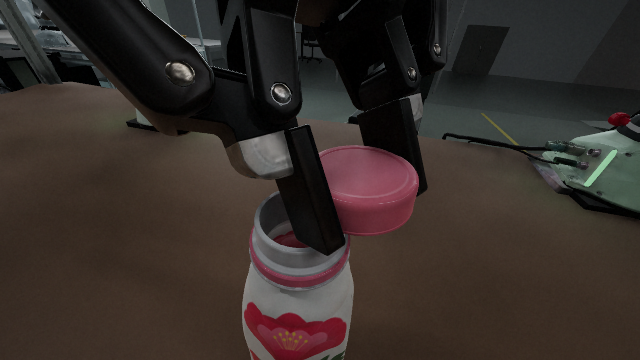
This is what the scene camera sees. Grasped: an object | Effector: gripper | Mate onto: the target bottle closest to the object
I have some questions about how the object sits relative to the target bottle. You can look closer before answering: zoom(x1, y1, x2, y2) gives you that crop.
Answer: zoom(200, 40, 510, 350)
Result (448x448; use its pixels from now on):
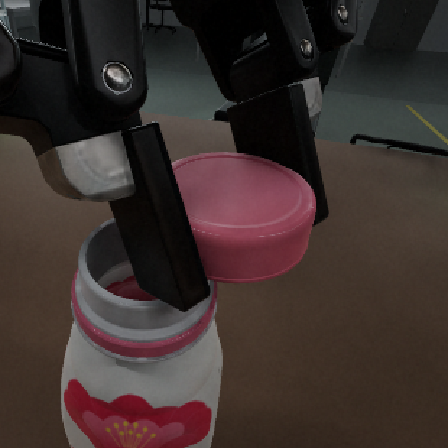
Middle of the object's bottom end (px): (226, 224)
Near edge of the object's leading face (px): (229, 283)
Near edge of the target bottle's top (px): (131, 307)
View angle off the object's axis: 52.2°
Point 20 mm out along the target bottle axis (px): (147, 186)
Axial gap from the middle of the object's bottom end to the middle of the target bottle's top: 6.5 mm
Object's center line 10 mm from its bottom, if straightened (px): (232, 193)
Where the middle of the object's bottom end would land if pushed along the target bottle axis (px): (222, 242)
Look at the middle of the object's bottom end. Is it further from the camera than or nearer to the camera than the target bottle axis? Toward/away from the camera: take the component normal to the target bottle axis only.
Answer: Further
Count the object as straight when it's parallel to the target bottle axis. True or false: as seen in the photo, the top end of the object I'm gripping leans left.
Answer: True
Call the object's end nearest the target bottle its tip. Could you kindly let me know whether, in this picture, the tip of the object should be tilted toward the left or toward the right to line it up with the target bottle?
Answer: The tip should be tilted toward the left.
